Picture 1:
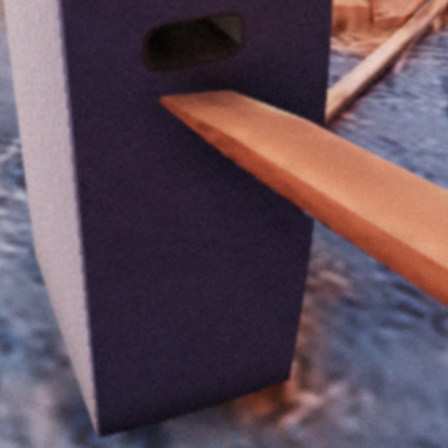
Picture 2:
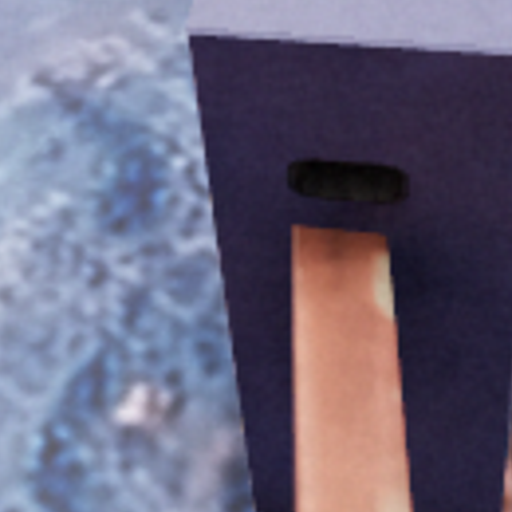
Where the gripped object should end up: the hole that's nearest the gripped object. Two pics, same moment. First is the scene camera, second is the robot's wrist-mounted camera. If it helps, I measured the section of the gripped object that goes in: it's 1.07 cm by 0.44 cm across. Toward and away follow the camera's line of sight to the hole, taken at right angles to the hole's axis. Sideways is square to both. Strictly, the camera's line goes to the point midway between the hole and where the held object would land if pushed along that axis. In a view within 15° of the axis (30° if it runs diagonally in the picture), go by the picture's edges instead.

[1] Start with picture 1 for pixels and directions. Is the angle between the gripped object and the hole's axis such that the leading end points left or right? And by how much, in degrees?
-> left, 10 degrees

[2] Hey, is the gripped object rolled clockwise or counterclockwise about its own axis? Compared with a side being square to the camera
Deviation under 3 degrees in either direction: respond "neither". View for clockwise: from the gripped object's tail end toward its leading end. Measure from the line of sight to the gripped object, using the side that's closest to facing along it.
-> counterclockwise

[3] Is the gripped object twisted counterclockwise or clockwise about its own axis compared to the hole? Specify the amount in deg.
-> clockwise, 12 degrees

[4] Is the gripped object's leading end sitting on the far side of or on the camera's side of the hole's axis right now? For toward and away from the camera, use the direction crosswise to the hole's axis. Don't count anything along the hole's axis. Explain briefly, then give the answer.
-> Picture 1: leading end at (196, 96), hole at (195, 42)
Picture 2: leading end at (339, 232), hole at (347, 181)
Let g be the gap along the axis, d the offset away from picture 1's camera, and s the offset to the right in picture 1
s ≈ -4.3 mm
In picture 1 it looks 4.4 mm out along the axis: 0.54 g + 0.84 d + 0.04 s = 4.4
In picture 2 it looks 0.2 mm across the axis (right is positive): 0.74 d + 0.67 s = 0.2
Solving: g = 2.0 mm, d = 4.2 mm
=> far side

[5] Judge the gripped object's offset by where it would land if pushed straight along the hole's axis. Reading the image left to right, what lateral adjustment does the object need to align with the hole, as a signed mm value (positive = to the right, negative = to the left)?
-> +4.3 mm

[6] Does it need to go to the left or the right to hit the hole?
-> right
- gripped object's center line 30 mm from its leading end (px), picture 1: (382, 210)
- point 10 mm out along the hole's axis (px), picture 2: (333, 250)
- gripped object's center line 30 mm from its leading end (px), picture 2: (346, 448)
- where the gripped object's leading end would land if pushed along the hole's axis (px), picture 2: (341, 218)
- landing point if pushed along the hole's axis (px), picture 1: (190, 88)

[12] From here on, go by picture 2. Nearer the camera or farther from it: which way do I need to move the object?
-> Nearer the camera.

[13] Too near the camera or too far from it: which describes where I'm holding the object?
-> Too far from it.
